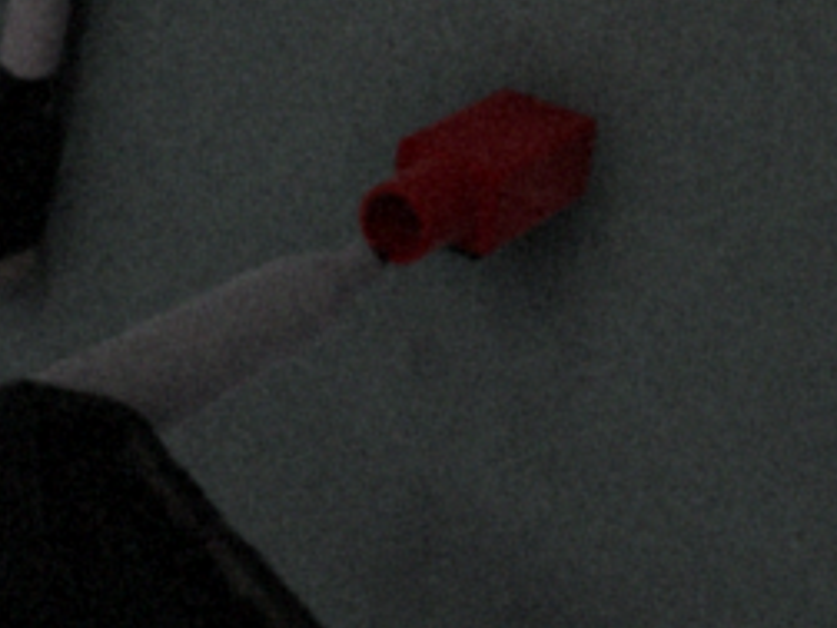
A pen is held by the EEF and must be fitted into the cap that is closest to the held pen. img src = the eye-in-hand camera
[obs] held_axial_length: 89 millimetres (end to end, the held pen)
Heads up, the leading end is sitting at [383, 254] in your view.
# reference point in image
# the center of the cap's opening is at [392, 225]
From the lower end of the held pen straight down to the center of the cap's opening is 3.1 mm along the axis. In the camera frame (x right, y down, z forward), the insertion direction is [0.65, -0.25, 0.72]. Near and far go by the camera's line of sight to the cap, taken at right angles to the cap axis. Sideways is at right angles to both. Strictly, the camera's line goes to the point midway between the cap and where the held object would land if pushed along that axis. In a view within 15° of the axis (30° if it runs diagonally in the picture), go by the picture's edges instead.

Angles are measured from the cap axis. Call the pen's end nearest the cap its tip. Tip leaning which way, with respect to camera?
Away from the camera.
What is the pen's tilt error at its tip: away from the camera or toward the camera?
The tip is off by 9° away from the camera.
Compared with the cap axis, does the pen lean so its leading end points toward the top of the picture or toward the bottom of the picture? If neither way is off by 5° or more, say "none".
none
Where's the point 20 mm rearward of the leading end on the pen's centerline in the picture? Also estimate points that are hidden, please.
[287, 306]
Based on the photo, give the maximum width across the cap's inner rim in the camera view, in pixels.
69
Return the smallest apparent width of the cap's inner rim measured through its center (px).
52
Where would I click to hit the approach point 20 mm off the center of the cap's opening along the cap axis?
[279, 288]
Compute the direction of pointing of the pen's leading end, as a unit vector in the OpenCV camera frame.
[0.55, -0.17, 0.82]
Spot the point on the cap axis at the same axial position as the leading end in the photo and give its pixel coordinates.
[376, 234]
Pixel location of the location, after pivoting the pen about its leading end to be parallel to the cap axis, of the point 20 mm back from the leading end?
[268, 321]
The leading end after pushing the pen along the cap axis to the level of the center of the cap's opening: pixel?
[399, 245]
